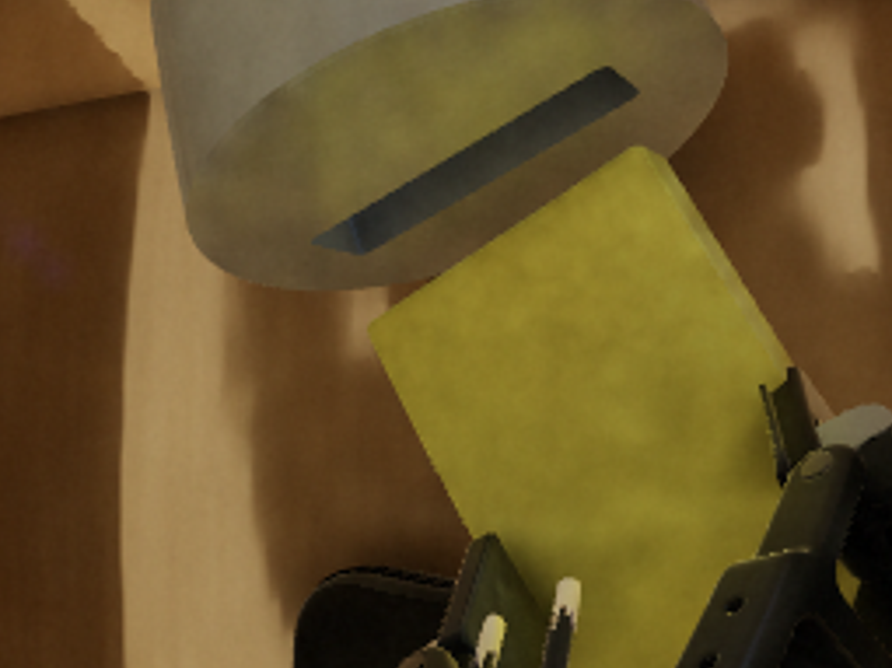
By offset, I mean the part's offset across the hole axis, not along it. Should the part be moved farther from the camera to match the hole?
No
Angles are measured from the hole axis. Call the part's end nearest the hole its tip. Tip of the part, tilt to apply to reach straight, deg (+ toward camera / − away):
-4.9°
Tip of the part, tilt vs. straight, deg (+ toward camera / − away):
4.9°
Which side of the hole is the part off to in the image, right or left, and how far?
Right, 2.2 mm
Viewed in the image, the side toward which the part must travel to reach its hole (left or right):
Left
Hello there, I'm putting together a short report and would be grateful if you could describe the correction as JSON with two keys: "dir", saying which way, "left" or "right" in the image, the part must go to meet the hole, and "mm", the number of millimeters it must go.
{"dir": "left", "mm": 2.2}
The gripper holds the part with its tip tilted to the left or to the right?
The tip is tilted to the left.
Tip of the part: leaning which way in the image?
Left
